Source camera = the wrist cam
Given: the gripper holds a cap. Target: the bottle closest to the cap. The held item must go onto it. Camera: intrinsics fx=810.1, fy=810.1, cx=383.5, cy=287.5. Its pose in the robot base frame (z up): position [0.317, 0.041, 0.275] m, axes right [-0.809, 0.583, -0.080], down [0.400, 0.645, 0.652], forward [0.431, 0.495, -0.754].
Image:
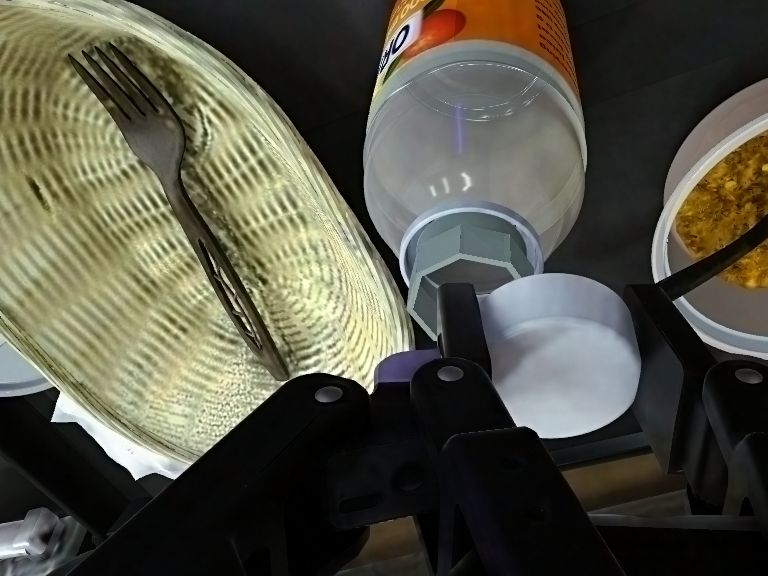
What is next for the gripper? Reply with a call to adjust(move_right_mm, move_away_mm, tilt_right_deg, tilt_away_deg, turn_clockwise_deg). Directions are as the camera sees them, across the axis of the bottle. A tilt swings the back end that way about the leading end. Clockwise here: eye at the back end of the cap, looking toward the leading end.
adjust(-16.0, 1.3, -1, 0, 0)
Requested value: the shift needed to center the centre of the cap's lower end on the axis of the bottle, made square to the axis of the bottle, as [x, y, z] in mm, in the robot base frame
[14.8, -6.4, 0.0]
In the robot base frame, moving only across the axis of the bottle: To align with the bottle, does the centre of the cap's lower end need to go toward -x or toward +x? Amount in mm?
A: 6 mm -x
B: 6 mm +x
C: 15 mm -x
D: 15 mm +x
D
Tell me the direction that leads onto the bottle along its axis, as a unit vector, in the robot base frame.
[0.00, 0.00, -1.00]
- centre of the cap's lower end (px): [548, 335]
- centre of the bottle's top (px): [470, 304]
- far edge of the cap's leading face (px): [548, 391]
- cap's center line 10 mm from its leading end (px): [552, 371]
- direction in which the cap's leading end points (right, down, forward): [0.07, -0.65, 0.76]
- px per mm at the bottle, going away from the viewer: 3.4
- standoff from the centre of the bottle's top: 12 mm
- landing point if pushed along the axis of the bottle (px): [544, 296]
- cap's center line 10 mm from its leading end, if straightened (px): [551, 371]
